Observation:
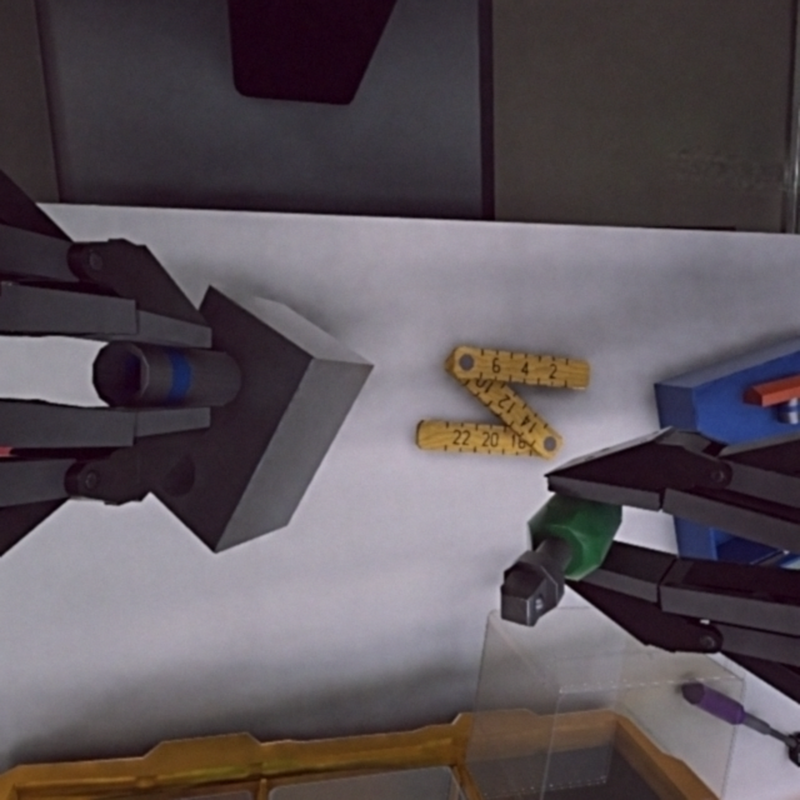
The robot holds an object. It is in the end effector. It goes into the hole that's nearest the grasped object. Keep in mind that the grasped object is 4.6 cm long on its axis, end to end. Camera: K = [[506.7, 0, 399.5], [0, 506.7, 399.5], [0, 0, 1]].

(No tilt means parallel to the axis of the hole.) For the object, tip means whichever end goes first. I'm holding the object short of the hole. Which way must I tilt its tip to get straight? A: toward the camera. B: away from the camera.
A

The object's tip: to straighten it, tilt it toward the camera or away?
Toward, by 9°.

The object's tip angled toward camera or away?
away

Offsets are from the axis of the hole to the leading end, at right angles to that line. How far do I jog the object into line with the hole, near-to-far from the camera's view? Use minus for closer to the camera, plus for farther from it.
+2 mm
